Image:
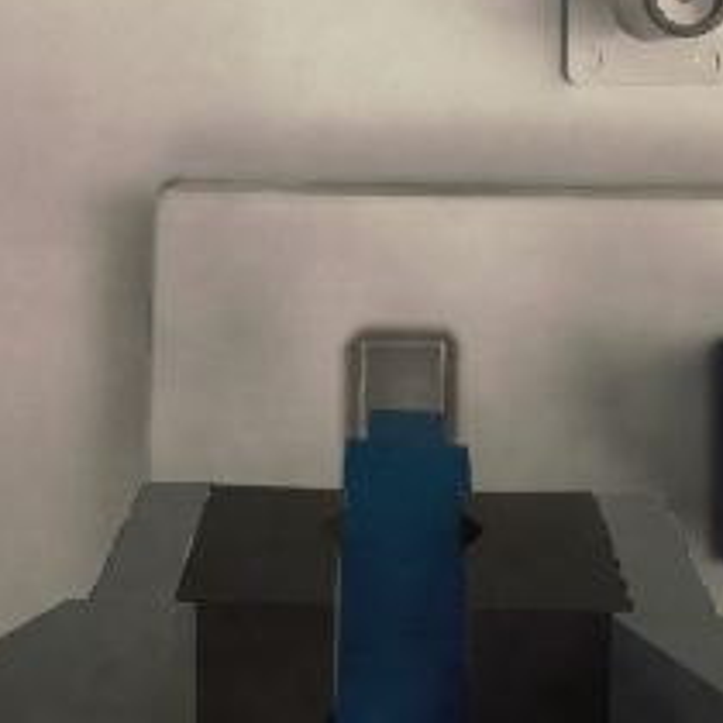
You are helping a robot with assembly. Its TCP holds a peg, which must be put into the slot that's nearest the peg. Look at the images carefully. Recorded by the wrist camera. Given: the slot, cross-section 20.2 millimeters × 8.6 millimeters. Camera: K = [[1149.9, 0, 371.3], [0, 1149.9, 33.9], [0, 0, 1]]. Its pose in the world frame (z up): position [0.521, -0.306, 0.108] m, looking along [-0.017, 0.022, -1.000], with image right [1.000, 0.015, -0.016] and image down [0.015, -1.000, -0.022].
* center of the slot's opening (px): [402, 443]
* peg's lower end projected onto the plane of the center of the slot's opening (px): [403, 444]
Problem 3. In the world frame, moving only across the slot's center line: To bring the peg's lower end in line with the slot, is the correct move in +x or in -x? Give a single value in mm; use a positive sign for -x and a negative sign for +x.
0.1
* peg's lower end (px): [406, 510]
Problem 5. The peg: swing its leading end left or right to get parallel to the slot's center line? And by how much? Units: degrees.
left, 1°
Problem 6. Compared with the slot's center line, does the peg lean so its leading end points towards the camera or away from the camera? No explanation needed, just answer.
towards
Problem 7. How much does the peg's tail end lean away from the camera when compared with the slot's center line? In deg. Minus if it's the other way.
7
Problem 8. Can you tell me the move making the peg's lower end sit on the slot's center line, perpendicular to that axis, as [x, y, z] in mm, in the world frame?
[-0.1, 0.0, 0.0]
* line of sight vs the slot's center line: 18°
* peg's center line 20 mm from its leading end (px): [405, 664]
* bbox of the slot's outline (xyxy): [357, 340, 447, 548]
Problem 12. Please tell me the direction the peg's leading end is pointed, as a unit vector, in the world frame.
[0.01, 0.13, -0.99]
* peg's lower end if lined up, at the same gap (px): [404, 510]
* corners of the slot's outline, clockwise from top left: [360, 340], [447, 341], [444, 548], [357, 546]
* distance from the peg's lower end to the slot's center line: 0.1 mm
